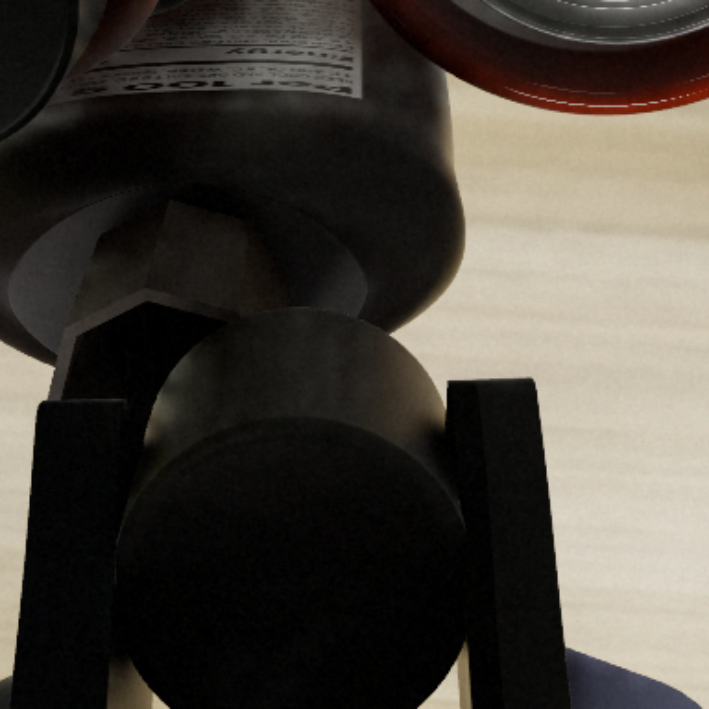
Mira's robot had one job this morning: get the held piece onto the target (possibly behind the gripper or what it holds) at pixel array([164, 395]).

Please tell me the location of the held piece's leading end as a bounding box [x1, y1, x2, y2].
[146, 306, 451, 594]

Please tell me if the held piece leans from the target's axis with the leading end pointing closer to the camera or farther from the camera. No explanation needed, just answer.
Farther

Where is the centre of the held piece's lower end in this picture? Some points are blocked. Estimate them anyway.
x=298, y=454

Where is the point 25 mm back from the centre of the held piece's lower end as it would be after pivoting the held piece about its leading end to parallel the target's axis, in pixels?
x=290, y=623

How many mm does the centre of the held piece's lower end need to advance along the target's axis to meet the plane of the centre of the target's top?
11.1 mm

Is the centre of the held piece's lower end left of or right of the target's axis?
Right

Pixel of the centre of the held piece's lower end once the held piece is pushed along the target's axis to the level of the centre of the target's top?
x=301, y=395

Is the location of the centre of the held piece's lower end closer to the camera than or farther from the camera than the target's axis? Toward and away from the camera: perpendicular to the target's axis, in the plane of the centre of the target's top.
Closer

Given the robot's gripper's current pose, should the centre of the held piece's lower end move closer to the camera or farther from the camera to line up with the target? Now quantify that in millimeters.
Farther, 2.1 mm

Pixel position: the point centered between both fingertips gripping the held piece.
x=296, y=429
